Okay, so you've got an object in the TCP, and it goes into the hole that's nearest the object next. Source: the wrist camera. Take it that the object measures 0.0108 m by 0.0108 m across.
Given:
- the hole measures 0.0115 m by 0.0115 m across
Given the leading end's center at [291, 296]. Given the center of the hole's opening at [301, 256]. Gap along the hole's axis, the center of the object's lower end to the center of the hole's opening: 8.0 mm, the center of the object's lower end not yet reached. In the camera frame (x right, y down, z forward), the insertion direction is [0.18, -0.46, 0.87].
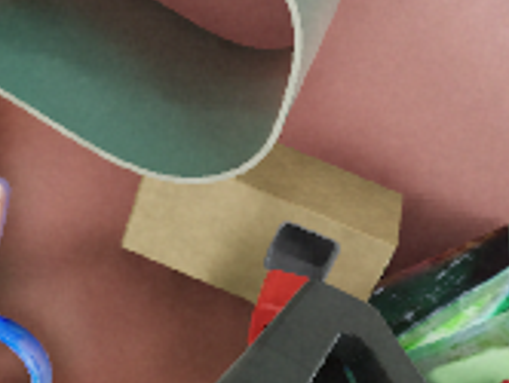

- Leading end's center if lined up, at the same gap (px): [294, 279]
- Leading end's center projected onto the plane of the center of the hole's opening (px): [298, 272]

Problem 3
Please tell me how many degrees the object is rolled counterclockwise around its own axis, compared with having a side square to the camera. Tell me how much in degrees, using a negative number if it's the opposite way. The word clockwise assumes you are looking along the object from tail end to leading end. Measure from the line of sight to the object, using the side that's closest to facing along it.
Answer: 3

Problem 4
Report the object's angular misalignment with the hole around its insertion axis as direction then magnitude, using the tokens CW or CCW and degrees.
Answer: CCW 10

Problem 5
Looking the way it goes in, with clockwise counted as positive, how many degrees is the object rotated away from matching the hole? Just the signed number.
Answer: -10

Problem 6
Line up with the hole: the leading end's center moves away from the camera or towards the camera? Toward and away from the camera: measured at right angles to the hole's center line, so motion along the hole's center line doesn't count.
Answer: Towards

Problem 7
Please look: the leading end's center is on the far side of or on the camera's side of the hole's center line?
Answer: Far side
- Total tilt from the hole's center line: 1°
